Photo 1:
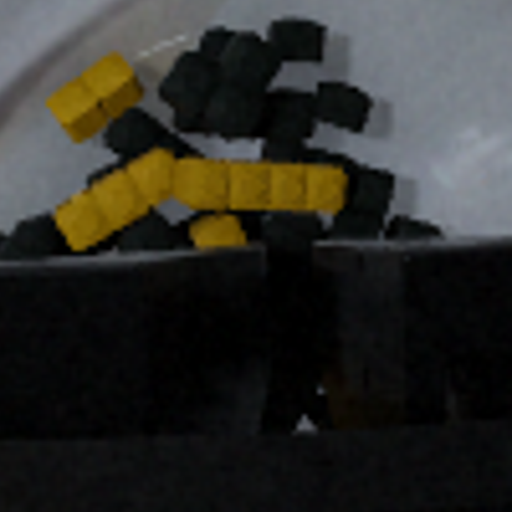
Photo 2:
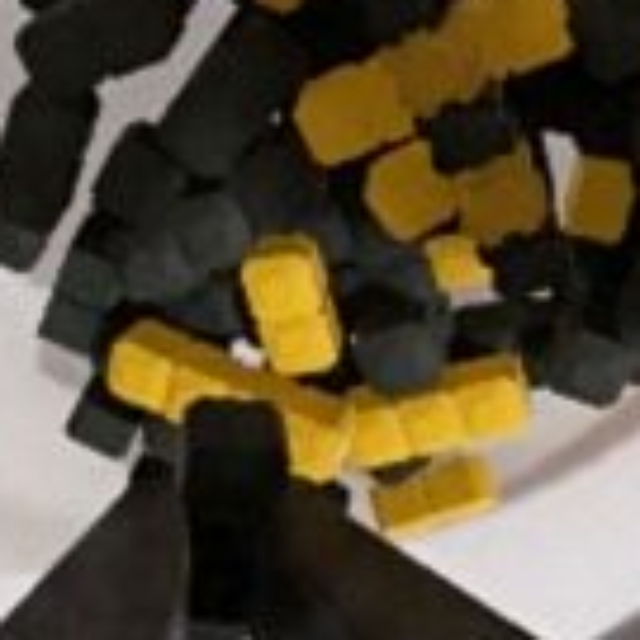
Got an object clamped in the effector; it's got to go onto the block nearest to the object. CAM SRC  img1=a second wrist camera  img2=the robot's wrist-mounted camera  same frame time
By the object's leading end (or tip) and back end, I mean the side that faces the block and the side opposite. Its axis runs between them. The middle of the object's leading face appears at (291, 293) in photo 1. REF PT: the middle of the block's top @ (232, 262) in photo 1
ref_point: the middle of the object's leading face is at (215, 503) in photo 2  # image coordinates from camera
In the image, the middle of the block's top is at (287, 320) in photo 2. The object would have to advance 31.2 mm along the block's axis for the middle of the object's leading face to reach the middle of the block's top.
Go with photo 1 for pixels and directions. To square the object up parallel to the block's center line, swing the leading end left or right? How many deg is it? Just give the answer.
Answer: Left, 14.9°
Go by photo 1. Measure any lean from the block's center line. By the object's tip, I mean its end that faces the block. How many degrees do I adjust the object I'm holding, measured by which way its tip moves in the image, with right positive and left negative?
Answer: -14.9°
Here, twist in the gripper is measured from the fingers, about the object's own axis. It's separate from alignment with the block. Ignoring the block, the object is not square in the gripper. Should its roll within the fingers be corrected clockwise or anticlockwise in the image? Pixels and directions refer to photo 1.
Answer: Anticlockwise
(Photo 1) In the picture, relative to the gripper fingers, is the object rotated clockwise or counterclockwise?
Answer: It's rotated clockwise.
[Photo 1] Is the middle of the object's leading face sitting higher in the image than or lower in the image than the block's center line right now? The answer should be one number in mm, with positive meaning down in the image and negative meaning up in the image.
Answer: -0.8
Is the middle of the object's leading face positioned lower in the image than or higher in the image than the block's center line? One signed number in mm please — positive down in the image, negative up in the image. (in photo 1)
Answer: -0.8
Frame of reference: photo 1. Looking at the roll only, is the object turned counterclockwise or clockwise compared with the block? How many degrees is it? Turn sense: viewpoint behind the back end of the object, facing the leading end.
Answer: Clockwise, 25.5°
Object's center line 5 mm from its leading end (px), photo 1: (290, 299)
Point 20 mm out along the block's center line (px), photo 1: (260, 284)
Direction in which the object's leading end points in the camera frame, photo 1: [0.00, 0.04, 1.00]
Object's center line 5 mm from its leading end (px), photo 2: (219, 541)
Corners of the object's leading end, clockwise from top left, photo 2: (185, 393), (286, 401), (241, 598), (151, 593)
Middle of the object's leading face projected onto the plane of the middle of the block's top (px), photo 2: (270, 323)
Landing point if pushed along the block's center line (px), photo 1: (243, 257)
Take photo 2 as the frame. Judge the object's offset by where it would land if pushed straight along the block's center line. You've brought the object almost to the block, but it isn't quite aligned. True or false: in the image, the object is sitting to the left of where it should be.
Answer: True
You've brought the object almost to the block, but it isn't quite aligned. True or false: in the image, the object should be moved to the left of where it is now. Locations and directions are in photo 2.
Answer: False
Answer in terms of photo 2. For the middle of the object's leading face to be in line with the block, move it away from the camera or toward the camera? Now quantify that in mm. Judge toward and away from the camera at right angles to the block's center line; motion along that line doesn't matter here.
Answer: Toward, 1.0 mm
